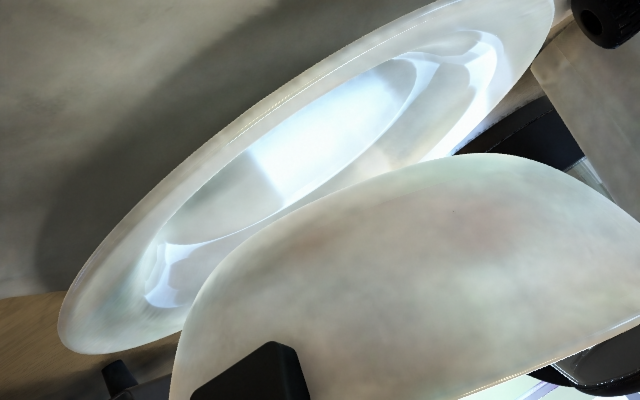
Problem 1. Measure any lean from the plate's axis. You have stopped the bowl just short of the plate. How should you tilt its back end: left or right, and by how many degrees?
Right, 13°
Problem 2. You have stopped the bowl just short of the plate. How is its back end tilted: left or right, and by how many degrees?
Left, 13°
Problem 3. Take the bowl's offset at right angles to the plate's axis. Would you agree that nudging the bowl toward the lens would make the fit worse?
Yes
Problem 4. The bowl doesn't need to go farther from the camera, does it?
Yes, it does.
